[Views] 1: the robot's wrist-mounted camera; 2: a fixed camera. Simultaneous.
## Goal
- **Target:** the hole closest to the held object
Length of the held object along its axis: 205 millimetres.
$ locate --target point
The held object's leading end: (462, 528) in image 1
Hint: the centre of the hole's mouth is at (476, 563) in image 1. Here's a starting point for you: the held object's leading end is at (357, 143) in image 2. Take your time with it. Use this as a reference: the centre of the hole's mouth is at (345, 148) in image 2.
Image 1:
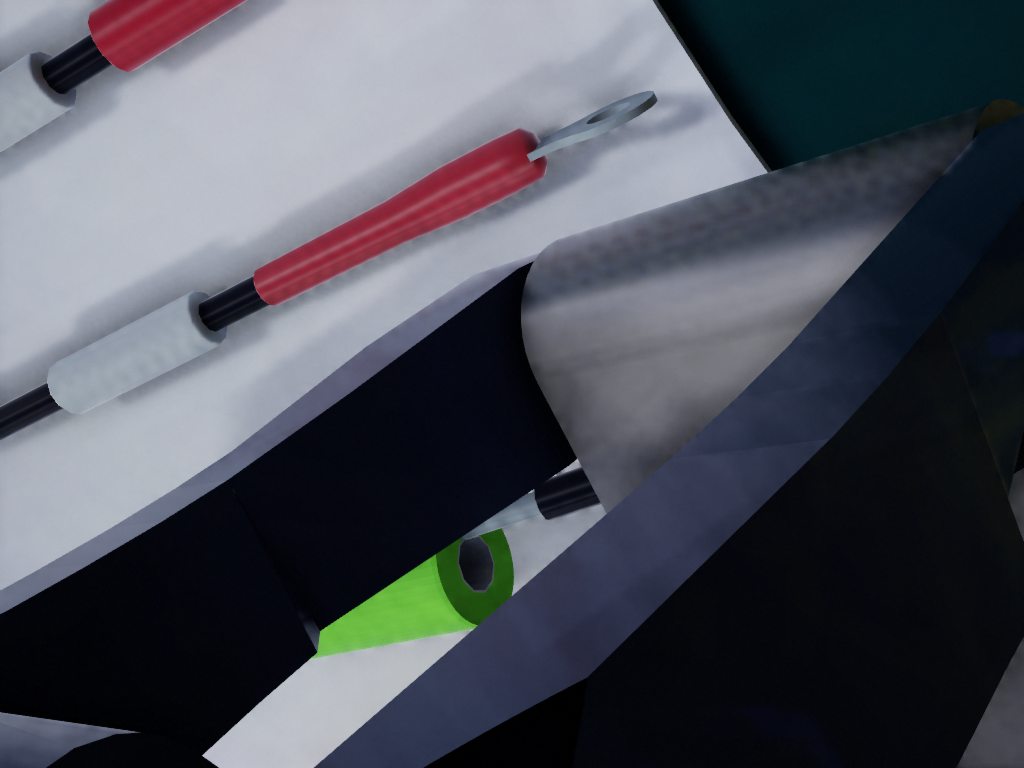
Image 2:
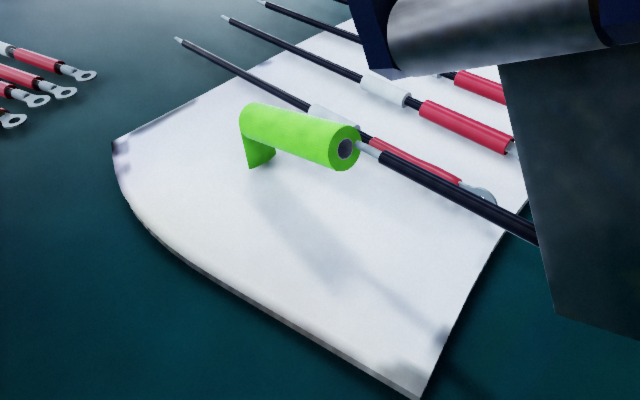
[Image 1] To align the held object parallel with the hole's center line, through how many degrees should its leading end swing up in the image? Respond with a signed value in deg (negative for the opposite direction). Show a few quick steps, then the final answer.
Leading end at (462, 528)
10 mm back along its center line: (544, 501)
If it were straight, that would be at (538, 510)
The difference has a component of 7.6 px up in the image
At about 9.85 px/mm, that's 7.6 / 9.85 = 0.8 mm
Its back end leans asin(0.8 / 10) = 5° that way, so its leading end points down in the image
Final answer: 5
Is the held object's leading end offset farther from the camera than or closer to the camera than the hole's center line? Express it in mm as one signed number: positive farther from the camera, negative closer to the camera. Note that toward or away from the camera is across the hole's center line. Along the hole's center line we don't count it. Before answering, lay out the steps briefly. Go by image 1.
Image 1: leading end at (462, 528), hole at (476, 563)
Image 2: leading end at (357, 143), hole at (345, 148)
Let g be the gap along the axis, d the offset away from image 1's camera, and s the offset downward in image 1
s ≈ -3.9 mm
In image 1 it looks -0.7 mm out along the axis: 0.8 g + 0.6 d + 0.01 s = -0.7
In image 2 it looks -2.4 mm across the axis (down is positive): 0.98 d + 0.18 s = -2.4
Solving: g = 0.5 mm, d = -1.7 mm
Final answer: -1.7
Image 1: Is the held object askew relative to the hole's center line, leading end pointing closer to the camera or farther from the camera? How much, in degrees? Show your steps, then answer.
Leading end at (462, 528)
10 mm back along its center line: (544, 501)
If it were straight, that would be at (538, 510)
The difference has a component of 8.8 px farther from the camera
At about 5.4 px/mm, that's 8.8 / 5.4 = 1.6 mm
Its back end leans asin(1.6 / 10) = 9° that way, so its leading end points closer to the camera
Final answer: closer, 9 deg
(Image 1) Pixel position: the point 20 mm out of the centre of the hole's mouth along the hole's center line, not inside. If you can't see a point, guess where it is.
(635, 527)
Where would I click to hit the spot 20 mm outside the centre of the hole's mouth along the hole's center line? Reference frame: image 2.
(399, 166)
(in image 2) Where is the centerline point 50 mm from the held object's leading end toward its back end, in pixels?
(520, 227)
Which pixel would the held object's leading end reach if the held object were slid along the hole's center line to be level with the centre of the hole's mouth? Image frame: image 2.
(355, 143)
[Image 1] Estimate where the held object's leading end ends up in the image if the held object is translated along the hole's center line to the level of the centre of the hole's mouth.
(458, 529)
